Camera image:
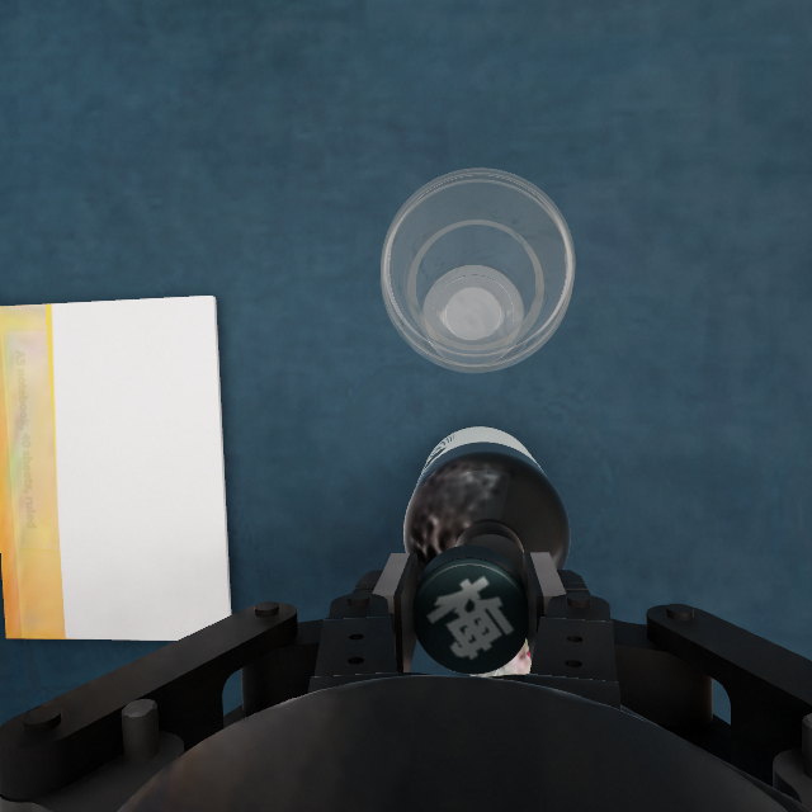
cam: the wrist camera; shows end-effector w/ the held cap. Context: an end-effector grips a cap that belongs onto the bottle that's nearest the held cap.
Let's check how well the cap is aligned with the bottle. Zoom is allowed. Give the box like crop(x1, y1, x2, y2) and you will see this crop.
crop(360, 490, 550, 680)
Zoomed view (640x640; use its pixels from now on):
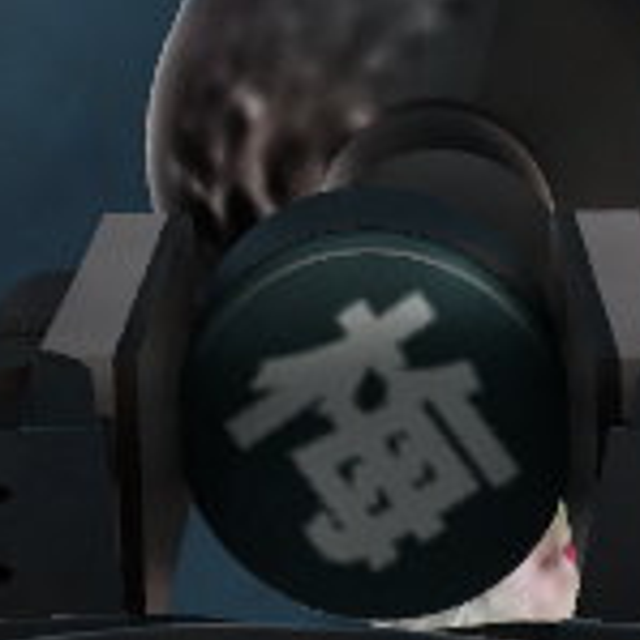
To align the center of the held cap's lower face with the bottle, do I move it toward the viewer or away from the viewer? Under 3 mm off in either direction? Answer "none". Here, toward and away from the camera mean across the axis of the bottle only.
none
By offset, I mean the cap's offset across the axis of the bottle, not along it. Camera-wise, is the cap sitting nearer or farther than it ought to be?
nearer
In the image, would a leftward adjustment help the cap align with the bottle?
No
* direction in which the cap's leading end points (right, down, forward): [0.10, -0.03, 0.99]
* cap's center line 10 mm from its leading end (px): (373, 408)
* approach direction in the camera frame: [0.09, -0.05, 0.99]
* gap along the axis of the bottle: 32.6 mm
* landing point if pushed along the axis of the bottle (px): (373, 253)
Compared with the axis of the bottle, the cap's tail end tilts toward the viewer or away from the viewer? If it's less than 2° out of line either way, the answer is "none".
none
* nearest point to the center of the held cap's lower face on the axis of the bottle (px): (454, 391)
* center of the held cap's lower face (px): (374, 366)
